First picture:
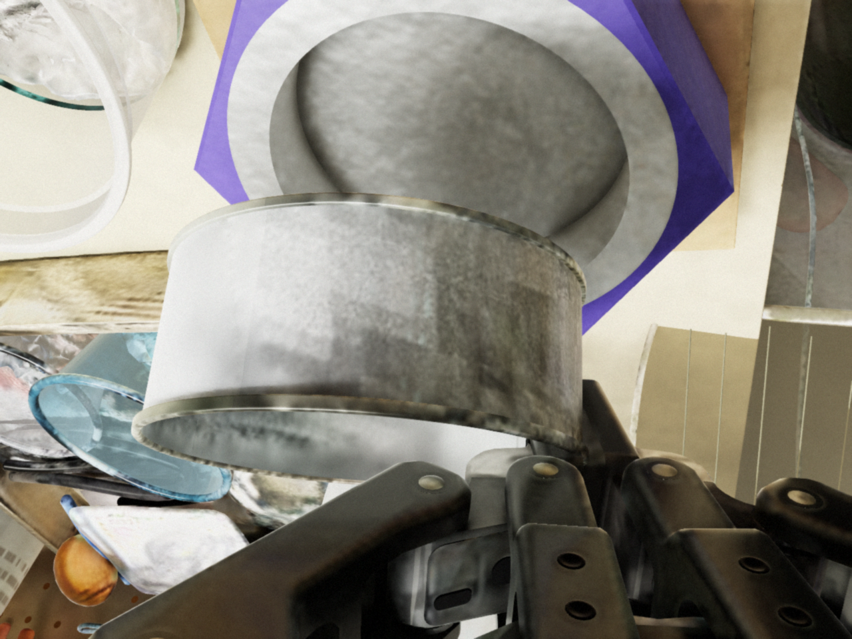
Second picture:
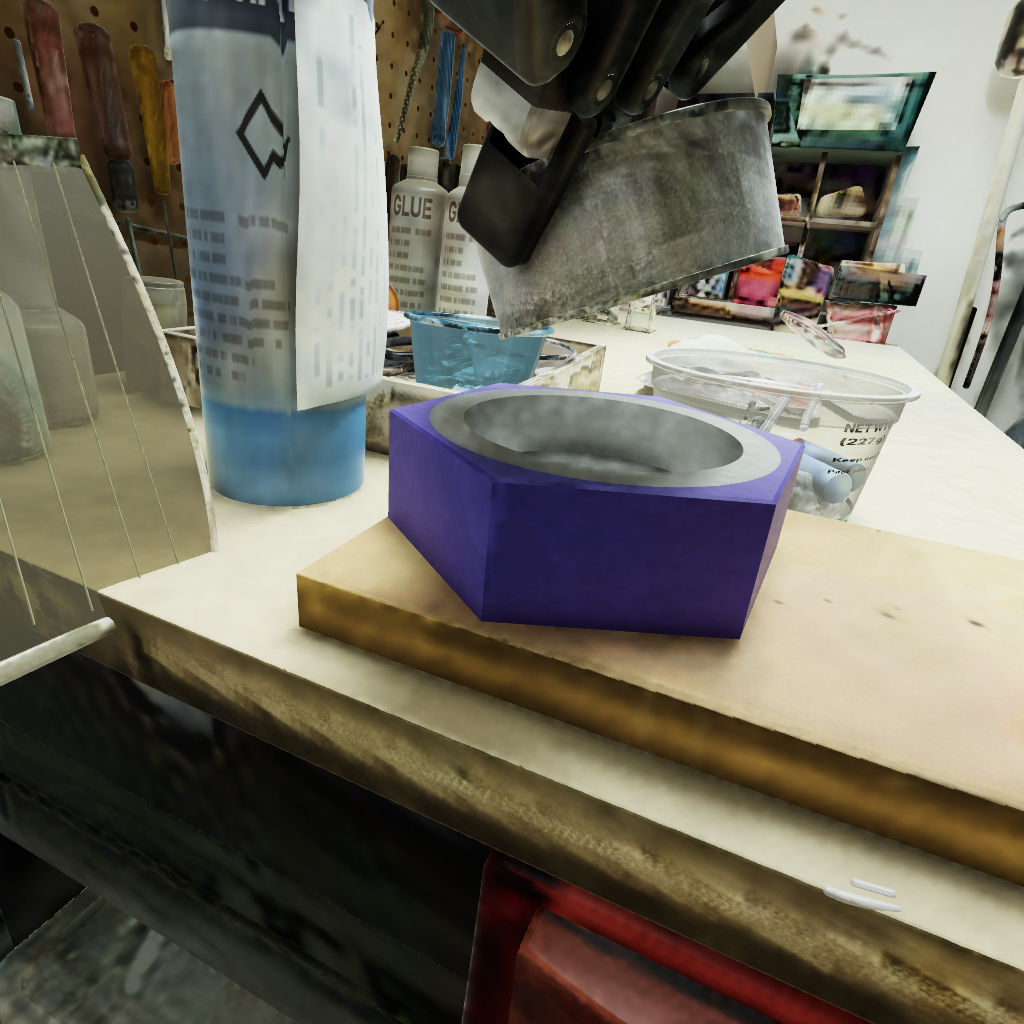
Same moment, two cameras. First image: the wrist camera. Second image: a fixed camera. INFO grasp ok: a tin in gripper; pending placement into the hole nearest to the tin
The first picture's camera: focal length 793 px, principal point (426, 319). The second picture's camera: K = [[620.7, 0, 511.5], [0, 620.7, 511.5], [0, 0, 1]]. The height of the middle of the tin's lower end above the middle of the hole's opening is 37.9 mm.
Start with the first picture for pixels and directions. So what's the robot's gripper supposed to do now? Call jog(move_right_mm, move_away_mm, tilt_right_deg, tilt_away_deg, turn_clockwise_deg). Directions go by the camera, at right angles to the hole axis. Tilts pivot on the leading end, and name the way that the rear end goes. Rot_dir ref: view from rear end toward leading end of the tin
jog(6.8, 0.6, -11, -19, 0)
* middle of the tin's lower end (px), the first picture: (379, 286)
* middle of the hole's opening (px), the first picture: (443, 181)
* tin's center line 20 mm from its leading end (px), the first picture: (371, 379)
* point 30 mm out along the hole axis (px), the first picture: (418, 270)
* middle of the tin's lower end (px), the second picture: (635, 299)
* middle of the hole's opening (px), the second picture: (600, 426)
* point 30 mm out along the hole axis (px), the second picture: (615, 327)
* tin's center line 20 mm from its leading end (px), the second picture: (620, 228)
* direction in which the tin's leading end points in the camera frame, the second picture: [0.28, 0.92, 0.27]
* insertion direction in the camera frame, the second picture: [-0.09, 0.92, 0.38]
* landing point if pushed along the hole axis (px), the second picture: (616, 424)
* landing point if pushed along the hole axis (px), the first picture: (416, 170)

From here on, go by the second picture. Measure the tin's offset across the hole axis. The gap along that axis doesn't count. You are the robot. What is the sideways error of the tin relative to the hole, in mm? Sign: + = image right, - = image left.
+4.7 mm

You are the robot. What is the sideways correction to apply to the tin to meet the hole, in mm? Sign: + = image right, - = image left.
-4.7 mm
